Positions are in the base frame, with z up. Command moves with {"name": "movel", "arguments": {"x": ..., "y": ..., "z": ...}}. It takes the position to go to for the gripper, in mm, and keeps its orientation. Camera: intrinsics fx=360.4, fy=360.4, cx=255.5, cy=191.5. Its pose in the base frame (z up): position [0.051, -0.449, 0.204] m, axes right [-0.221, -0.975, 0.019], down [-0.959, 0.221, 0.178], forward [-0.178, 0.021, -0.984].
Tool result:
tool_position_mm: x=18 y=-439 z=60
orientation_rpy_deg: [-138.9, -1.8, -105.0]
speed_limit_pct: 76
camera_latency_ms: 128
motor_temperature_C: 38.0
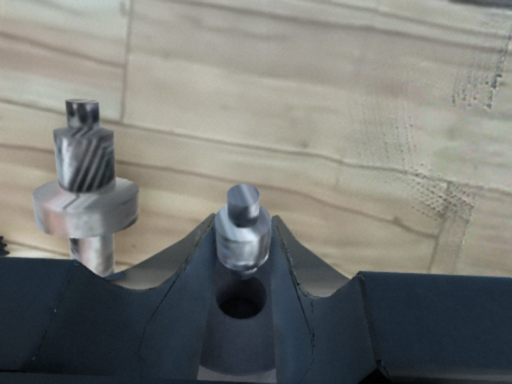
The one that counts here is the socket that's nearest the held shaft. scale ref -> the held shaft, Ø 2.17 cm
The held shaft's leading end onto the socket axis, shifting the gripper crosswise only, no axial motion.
{"name": "movel", "arguments": {"x": 15, "y": -439, "z": 64}}
